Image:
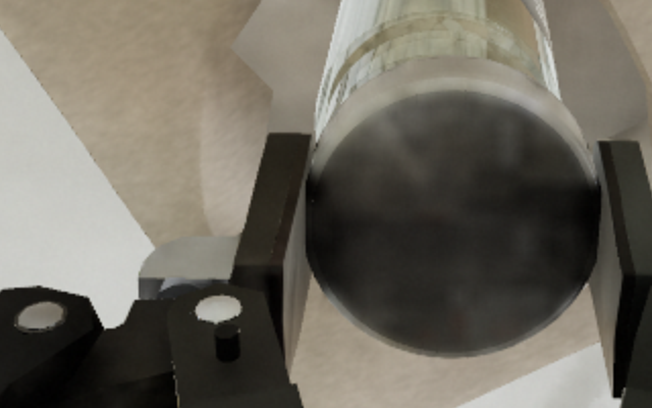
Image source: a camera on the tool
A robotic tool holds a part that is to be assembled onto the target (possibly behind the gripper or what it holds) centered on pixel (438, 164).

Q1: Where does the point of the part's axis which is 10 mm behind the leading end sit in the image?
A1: (452, 218)
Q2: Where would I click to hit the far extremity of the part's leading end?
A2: (449, 322)
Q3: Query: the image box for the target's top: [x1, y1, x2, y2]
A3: [320, 55, 558, 266]
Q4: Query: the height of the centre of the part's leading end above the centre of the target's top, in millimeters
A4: 10.2 mm
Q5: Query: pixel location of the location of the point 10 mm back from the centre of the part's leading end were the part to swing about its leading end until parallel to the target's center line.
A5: (451, 226)
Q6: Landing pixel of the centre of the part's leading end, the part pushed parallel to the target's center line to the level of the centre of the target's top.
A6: (452, 162)
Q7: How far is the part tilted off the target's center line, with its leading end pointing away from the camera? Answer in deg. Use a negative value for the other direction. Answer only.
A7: 7.5
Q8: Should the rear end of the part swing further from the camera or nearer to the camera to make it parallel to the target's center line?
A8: further
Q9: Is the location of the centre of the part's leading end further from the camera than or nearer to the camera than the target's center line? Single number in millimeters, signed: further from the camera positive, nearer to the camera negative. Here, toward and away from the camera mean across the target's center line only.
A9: -0.4
